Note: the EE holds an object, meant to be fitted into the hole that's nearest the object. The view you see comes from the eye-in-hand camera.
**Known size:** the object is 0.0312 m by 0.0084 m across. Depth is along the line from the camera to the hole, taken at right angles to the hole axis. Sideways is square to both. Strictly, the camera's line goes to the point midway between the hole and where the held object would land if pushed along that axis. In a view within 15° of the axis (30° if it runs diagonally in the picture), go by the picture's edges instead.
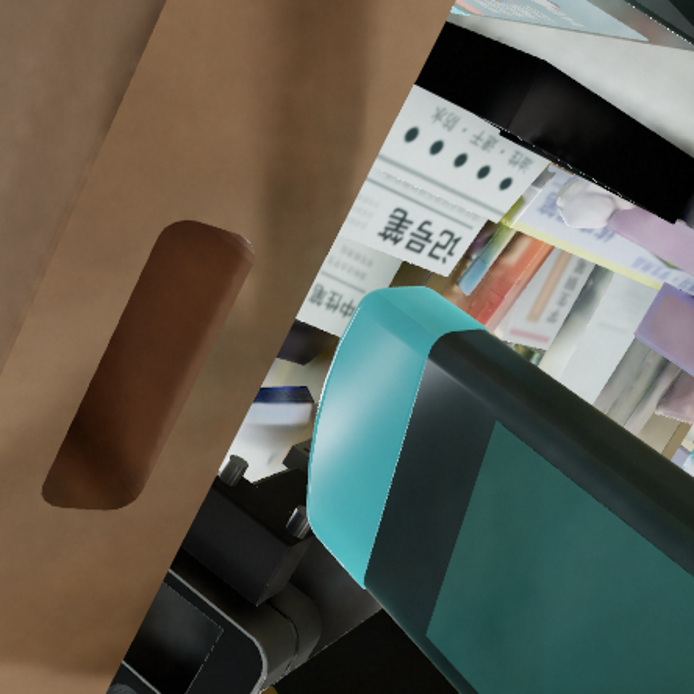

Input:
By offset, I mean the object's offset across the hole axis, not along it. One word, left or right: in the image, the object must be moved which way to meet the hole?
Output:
left
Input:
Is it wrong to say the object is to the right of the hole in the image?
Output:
No
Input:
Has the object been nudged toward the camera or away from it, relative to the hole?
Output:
Away from it
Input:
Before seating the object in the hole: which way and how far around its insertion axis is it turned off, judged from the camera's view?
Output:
counterclockwise 16°
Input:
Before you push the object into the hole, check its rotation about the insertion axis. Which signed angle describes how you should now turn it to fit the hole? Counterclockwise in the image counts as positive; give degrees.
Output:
-16°
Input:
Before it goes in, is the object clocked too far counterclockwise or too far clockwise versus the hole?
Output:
counterclockwise
